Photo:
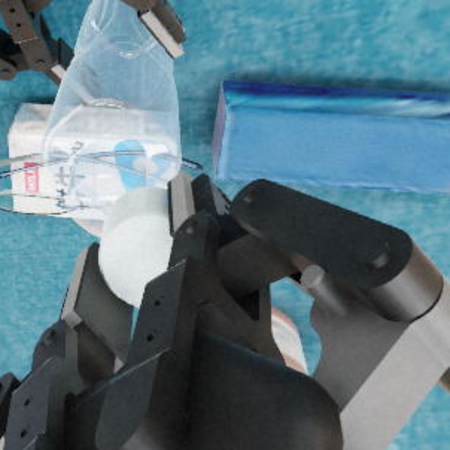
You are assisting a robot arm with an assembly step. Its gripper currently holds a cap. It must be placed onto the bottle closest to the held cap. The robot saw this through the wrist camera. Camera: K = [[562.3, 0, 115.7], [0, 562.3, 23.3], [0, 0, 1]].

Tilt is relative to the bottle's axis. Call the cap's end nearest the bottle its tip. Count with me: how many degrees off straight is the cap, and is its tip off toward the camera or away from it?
13 degrees, away from the camera.
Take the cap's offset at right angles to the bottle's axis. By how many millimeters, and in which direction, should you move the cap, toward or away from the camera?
3.9 mm toward the camera
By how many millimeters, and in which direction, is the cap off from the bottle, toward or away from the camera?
3.9 mm away from the camera
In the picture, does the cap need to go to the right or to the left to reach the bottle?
It needs to go to the left.
